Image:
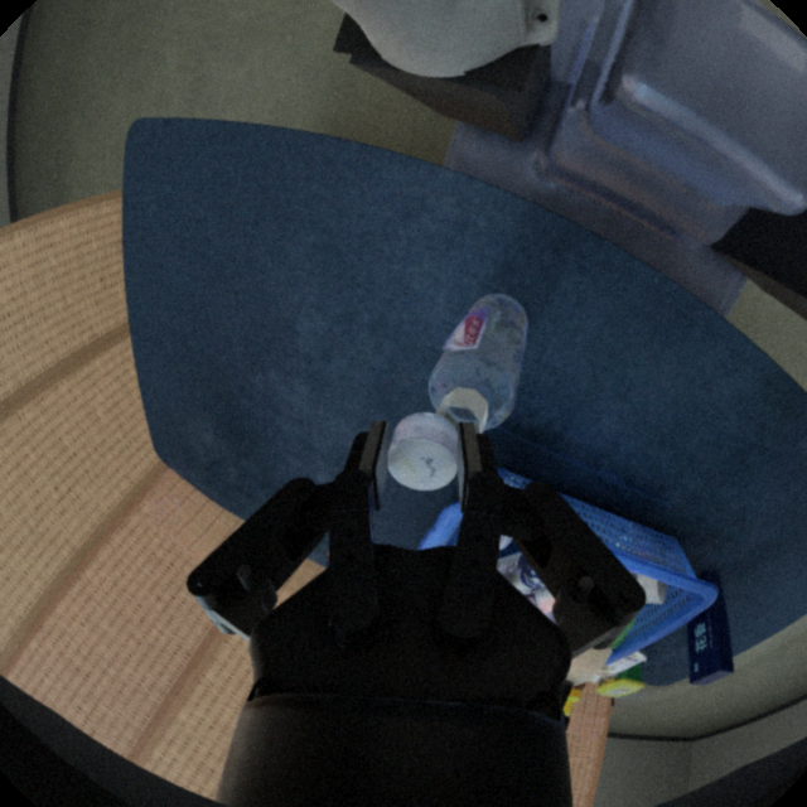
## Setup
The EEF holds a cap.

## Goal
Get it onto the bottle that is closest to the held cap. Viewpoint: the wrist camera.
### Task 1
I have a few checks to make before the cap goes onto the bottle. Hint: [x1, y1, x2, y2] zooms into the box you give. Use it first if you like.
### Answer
[380, 330, 550, 500]
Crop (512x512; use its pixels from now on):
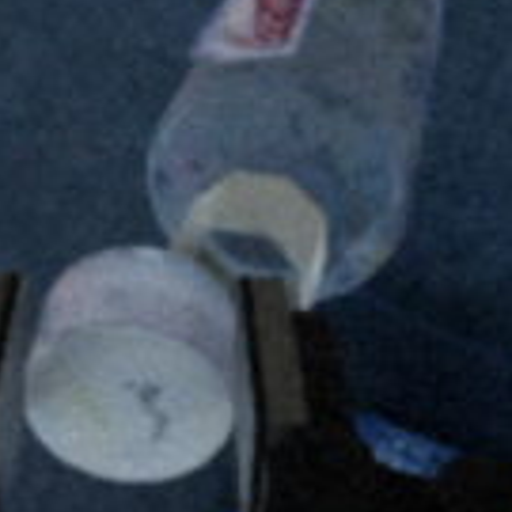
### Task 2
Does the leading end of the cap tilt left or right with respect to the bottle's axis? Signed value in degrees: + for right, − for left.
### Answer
-10.3
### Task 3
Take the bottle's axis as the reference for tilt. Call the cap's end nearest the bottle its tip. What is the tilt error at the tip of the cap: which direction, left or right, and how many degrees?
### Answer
Left, 10.3°
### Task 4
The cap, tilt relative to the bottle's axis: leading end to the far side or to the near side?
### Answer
far side
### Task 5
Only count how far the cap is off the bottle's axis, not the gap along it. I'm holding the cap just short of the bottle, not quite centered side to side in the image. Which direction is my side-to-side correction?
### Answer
Rightward.
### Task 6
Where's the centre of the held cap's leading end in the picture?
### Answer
[141, 326]
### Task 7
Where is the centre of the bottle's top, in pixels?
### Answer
[236, 286]
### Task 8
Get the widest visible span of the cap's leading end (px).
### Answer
196
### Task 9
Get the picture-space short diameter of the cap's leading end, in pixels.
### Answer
155
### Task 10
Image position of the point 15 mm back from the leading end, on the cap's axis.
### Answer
[131, 383]
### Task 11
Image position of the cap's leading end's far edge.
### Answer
[113, 395]
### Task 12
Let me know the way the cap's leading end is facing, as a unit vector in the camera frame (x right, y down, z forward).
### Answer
[0.15, -0.52, 0.84]
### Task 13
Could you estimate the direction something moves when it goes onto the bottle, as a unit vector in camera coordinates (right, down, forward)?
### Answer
[0.34, -0.52, 0.78]
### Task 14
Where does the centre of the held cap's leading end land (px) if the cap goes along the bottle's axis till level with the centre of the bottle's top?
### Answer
[169, 268]
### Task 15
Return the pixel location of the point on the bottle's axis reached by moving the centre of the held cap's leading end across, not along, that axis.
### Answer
[212, 345]
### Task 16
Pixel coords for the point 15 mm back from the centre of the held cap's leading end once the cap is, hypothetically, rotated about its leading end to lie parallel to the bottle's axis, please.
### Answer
[113, 382]
